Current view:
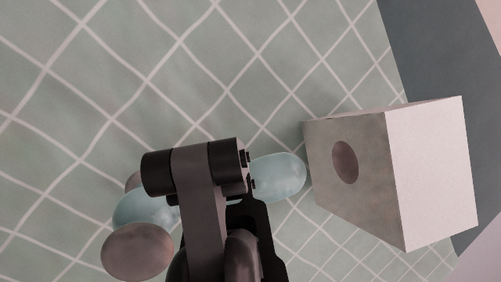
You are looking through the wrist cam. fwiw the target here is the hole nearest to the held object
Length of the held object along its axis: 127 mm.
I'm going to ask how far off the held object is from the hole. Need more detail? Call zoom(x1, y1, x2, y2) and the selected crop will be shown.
zoom(120, 12, 390, 282)
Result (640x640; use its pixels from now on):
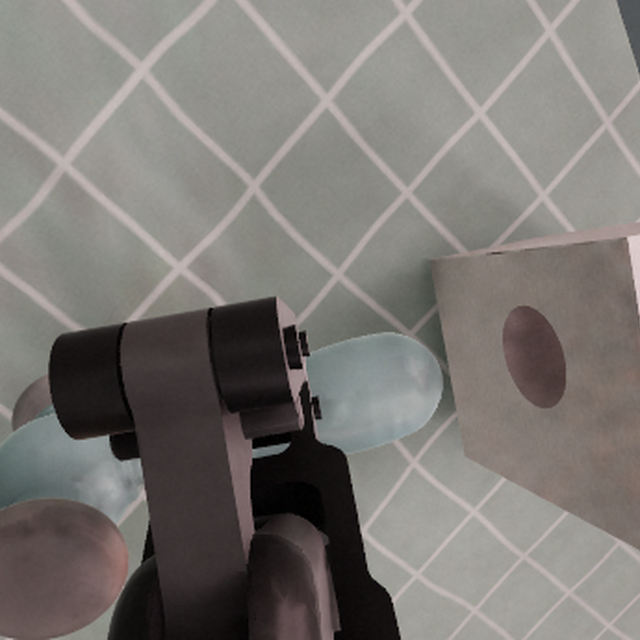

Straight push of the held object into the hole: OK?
Not yet. Tilt the held object's rear end 3° toward the viewer, pivoting on its leading end. Shift the held object 3 mm toward the bottom of the picture. Then guide it straight in.
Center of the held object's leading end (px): x=437, y=370
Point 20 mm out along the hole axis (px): x=474, y=372
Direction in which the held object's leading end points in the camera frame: [0.95, -0.24, 0.20]
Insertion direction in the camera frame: [0.95, -0.20, 0.24]
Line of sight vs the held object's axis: 69°
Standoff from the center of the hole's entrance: 31 mm
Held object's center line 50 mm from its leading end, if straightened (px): x=275, y=412
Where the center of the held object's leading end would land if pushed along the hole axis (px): x=528, y=347
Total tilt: 3°
